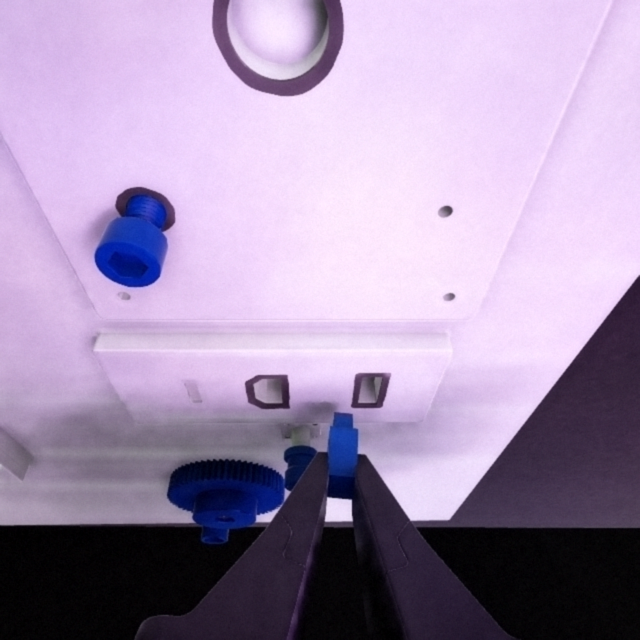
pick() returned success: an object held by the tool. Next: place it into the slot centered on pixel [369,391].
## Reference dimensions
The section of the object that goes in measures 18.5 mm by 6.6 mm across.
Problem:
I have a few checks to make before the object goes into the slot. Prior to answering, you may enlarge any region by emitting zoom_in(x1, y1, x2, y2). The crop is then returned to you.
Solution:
zoom_in(240, 330, 450, 540)
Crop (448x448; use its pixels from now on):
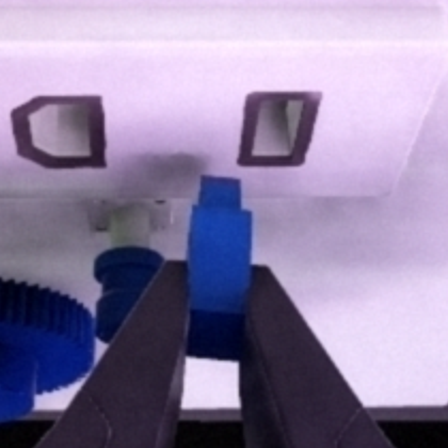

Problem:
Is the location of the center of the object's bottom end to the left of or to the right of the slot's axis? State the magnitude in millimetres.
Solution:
11.7 mm left

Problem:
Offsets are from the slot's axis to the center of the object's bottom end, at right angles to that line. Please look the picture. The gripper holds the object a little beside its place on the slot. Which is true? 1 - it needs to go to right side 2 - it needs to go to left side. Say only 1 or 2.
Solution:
1
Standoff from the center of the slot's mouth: 11.1 mm
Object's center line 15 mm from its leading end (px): (214, 282)
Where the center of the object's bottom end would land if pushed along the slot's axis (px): (212, 162)
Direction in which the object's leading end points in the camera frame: [0.04, -0.44, 0.90]

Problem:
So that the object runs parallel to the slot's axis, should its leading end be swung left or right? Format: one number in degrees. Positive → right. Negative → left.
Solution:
-1.2
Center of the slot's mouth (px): (277, 131)

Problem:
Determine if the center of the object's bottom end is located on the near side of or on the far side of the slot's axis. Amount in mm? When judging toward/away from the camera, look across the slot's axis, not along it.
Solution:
9.4 mm to the far side

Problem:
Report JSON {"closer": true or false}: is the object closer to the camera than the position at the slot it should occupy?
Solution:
{"closer": false}
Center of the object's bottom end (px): (215, 219)

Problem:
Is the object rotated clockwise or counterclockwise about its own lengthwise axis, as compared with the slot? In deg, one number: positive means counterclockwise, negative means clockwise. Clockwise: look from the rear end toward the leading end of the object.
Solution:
-3.4

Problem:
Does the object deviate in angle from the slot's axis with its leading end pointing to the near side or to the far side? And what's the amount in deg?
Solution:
24.0° to the far side

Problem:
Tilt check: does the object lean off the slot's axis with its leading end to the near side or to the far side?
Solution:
Far side
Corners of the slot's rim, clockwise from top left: (260, 100), (306, 100), (292, 159), (250, 160)
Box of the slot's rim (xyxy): [250, 100, 306, 160]
